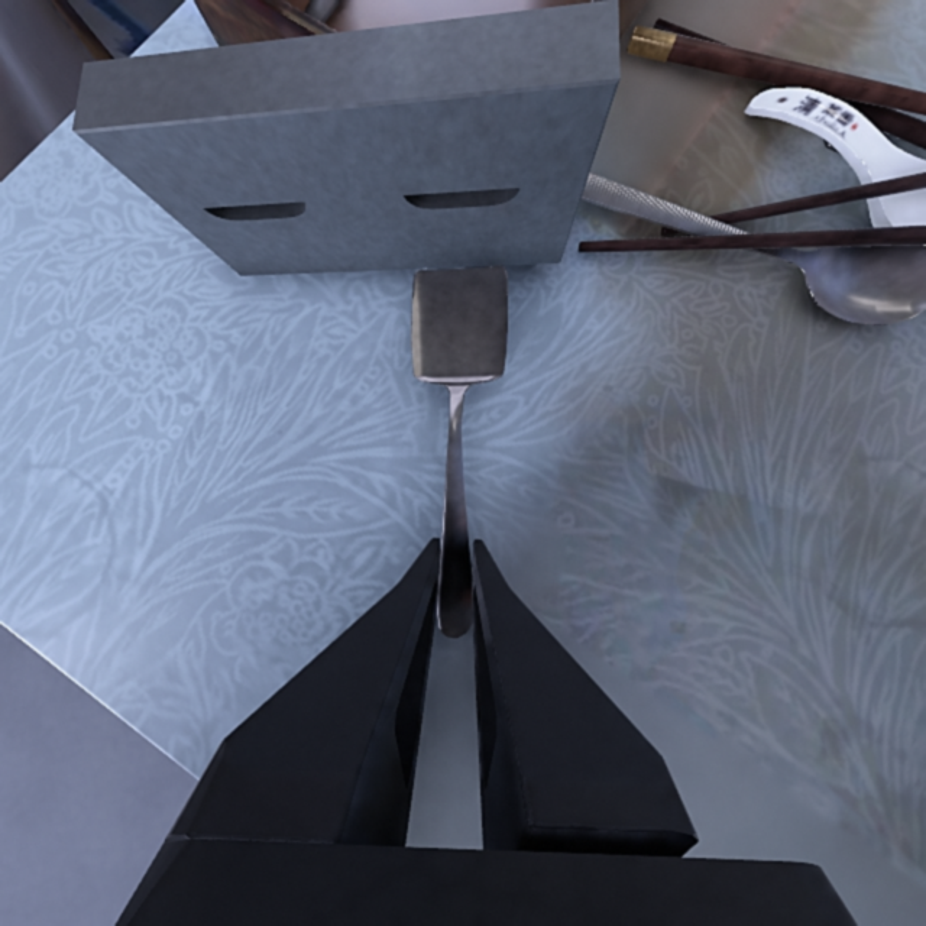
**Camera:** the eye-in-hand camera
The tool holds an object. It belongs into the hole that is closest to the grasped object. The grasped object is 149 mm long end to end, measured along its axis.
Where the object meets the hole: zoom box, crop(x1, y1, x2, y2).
crop(220, 120, 710, 610)
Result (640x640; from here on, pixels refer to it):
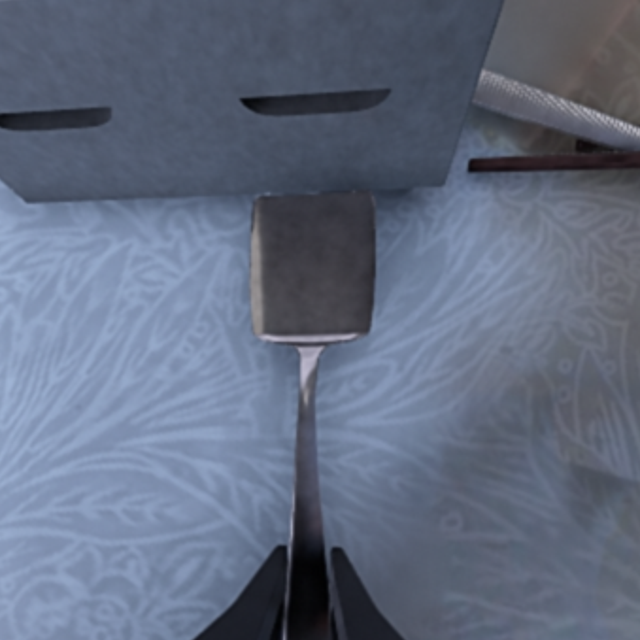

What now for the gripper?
Shift the object 16.3 mm nearer to the camera. Then guide it straight in.

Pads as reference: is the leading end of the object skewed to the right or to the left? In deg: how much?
1 deg left
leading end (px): (313, 193)
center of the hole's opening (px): (315, 104)
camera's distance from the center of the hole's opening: 13.9 cm
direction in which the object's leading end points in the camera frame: [0.01, -0.99, 0.10]
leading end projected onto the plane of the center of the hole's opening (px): (314, 156)
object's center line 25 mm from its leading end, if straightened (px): (310, 268)
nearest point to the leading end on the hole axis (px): (313, 147)
